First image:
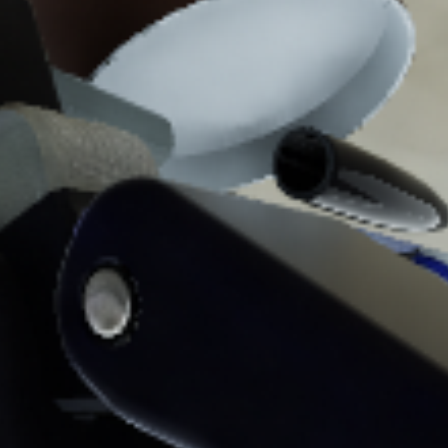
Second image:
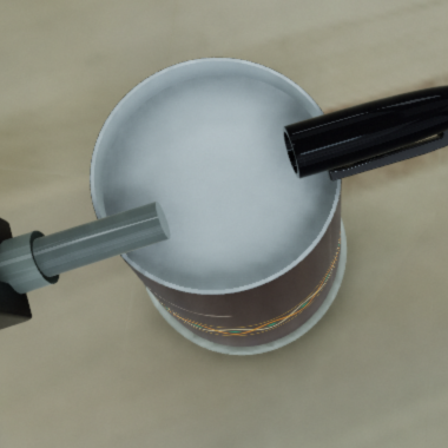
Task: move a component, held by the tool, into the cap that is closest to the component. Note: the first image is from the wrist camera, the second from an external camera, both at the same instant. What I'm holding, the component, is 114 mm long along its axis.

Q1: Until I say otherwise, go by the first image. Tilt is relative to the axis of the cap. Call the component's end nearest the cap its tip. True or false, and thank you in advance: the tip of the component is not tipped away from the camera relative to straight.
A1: True

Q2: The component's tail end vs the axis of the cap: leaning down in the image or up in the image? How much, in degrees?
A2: up, 2.0°

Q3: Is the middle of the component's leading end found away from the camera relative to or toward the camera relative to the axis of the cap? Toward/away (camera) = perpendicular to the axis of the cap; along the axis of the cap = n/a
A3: away

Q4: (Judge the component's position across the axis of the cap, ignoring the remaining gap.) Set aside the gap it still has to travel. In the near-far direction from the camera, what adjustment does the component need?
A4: Move it nearer the camera.

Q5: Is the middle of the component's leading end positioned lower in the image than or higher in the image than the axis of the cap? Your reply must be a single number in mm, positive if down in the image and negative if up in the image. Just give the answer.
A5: 5.4

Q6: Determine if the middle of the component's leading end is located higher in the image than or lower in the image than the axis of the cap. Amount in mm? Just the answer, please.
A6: lower, 5.4 mm
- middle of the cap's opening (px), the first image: (301, 162)
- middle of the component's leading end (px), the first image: (152, 142)
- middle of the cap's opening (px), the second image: (290, 153)
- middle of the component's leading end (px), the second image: (163, 220)
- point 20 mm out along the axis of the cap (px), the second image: (208, 177)
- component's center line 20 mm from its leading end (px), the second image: (75, 247)
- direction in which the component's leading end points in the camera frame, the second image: [0.95, -0.31, 0.08]
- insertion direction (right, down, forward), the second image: [0.94, -0.30, 0.13]
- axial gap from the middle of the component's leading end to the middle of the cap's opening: 32.5 mm
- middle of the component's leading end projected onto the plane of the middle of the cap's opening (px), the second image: (299, 178)
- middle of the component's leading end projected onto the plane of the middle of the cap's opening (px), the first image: (273, 185)

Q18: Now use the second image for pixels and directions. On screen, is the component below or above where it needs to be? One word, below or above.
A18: below

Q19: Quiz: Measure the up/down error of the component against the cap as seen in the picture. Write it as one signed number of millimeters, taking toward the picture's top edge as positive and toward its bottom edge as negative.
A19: -6.3 mm
